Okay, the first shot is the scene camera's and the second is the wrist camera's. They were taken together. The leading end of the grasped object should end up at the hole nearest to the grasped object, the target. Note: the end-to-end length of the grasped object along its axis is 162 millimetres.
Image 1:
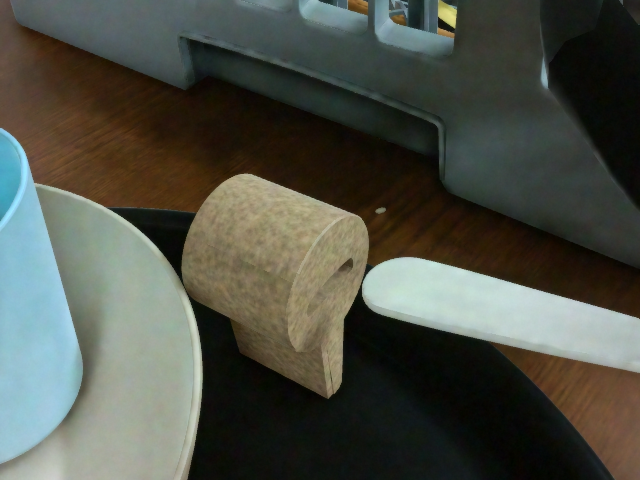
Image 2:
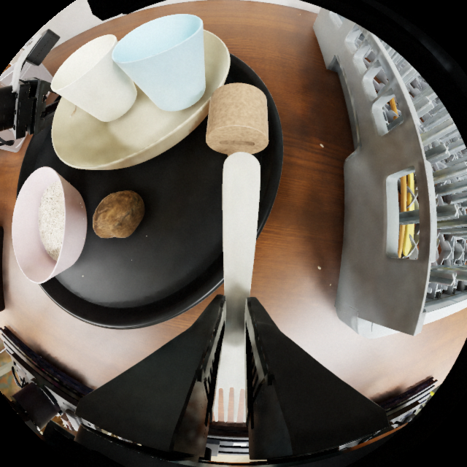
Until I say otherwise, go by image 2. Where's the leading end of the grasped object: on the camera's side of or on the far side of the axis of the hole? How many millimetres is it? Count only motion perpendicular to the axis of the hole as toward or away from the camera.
camera's side, 6.1 mm
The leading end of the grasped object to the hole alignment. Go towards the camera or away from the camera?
away
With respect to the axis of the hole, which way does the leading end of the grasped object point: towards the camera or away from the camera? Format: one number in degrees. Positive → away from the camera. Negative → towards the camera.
+10
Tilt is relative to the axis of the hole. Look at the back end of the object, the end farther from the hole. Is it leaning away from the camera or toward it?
Toward it
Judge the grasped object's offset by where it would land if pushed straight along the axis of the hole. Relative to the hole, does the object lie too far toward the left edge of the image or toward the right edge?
It lies too far toward the right edge.
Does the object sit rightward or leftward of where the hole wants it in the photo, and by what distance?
Rightward, 3.6 mm
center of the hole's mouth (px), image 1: (330, 284)
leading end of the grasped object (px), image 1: (368, 275)
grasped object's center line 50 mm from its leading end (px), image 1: (544, 326)
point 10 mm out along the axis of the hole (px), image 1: (360, 298)
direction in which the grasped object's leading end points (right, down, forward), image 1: [-0.80, -0.21, 0.56]
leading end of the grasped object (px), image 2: (242, 152)
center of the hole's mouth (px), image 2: (237, 142)
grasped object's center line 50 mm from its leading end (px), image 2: (239, 230)
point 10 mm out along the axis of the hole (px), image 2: (236, 155)
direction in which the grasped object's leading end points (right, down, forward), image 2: [0.05, -0.98, 0.21]
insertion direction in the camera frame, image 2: [0.04, -1.00, 0.04]
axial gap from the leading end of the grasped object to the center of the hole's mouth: 10.5 mm
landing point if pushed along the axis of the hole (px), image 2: (242, 138)
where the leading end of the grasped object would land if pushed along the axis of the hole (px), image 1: (336, 261)
